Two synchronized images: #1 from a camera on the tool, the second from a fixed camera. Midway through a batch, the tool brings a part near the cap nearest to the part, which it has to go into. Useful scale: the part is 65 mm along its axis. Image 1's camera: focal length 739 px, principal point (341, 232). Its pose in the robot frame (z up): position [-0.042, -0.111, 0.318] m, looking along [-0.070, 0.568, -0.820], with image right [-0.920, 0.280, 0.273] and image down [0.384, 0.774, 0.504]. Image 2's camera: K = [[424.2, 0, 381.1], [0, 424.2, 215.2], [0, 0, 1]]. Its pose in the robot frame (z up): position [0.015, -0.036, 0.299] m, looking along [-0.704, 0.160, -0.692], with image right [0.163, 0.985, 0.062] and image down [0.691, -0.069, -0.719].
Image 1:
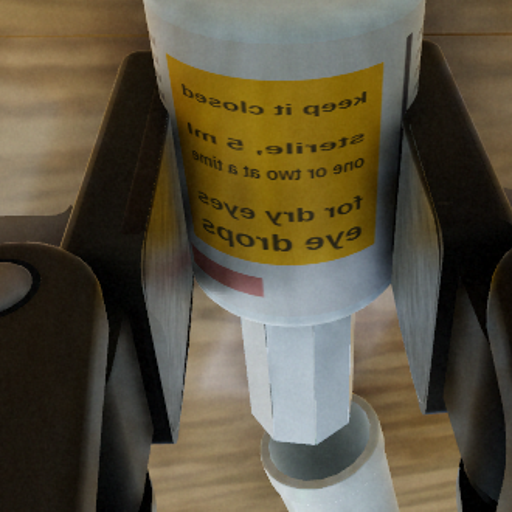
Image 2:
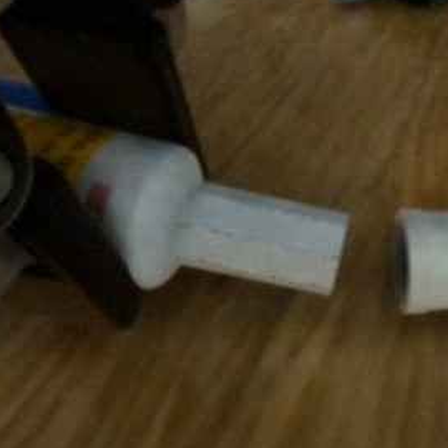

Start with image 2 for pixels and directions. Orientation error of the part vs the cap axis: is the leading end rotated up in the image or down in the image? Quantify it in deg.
14° down

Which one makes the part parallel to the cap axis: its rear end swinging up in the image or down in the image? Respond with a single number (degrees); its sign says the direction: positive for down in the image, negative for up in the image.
14

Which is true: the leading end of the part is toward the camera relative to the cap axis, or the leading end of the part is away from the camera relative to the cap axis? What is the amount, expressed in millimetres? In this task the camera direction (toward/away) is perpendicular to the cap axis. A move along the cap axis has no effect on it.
2.5 mm toward

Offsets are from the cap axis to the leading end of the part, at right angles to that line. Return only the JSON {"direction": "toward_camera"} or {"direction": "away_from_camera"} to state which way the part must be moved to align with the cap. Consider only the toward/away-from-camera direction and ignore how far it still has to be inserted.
{"direction": "away_from_camera"}

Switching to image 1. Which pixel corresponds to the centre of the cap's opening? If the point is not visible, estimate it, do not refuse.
(319, 435)

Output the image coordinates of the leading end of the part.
(302, 401)

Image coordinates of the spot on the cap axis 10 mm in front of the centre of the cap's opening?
(303, 393)

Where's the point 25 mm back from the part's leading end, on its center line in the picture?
(297, 278)

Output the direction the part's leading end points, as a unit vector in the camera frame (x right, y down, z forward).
[-0.01, 0.76, 0.65]

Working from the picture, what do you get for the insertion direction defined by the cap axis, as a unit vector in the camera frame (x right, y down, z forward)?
[0.22, 0.79, 0.57]

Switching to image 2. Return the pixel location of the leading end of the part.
(340, 254)

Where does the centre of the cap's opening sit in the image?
(400, 261)

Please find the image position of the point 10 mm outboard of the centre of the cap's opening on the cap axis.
(347, 263)

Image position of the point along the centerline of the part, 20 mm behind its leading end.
(228, 230)

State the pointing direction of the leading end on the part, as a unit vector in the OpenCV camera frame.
[0.97, 0.22, 0.08]

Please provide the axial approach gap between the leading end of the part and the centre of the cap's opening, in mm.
11.3

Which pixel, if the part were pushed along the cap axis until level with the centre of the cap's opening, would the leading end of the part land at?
(401, 252)

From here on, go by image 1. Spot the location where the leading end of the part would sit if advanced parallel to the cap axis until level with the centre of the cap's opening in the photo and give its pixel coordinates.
(321, 450)
